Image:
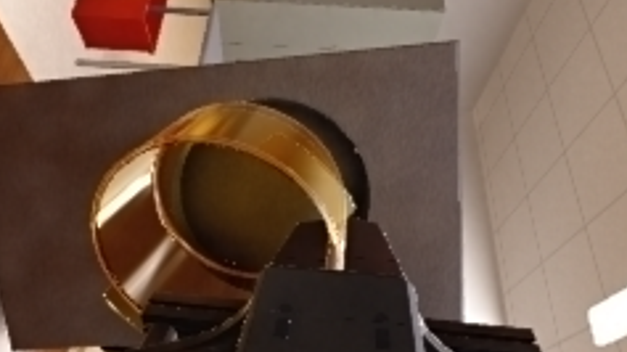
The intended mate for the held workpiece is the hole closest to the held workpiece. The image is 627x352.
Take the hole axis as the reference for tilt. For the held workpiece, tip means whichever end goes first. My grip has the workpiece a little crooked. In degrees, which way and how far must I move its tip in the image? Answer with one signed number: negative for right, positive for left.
10°

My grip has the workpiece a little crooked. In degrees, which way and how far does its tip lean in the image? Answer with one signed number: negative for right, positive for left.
-10°

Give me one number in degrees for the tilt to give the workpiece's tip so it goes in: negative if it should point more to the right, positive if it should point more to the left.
+10°

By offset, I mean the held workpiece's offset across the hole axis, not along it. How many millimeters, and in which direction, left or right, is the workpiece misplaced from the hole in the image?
8.1 mm, left

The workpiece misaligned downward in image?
No

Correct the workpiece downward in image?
Yes

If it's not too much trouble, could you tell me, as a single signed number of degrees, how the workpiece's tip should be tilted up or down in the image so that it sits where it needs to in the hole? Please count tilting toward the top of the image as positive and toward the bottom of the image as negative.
-19°

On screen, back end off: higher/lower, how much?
Lower, 19°

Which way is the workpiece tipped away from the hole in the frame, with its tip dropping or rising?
rising
